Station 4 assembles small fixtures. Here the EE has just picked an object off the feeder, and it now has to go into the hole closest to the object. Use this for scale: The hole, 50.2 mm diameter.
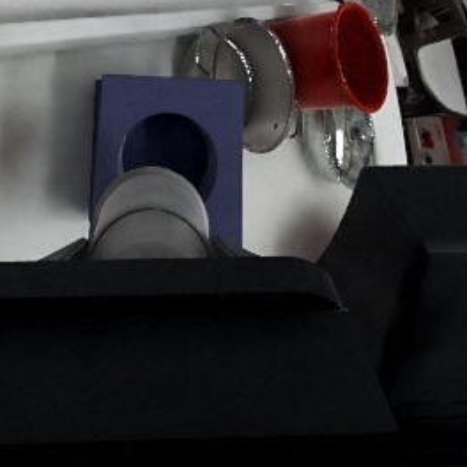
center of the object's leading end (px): [150, 227]
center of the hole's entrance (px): [167, 164]
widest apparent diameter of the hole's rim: 107 px
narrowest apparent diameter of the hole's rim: 100 px
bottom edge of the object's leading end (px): [150, 292]
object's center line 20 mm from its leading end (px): [150, 243]
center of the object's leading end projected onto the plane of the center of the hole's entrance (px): [150, 205]
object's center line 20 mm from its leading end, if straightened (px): [150, 242]
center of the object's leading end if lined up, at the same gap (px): [172, 177]

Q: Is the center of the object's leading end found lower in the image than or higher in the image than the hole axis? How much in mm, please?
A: 19 mm lower

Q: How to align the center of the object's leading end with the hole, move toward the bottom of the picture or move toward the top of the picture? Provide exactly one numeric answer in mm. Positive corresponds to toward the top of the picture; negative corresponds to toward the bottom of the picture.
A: 19

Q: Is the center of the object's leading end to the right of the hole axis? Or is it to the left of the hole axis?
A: left

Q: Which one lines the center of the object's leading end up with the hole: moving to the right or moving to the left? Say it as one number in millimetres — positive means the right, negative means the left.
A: 9
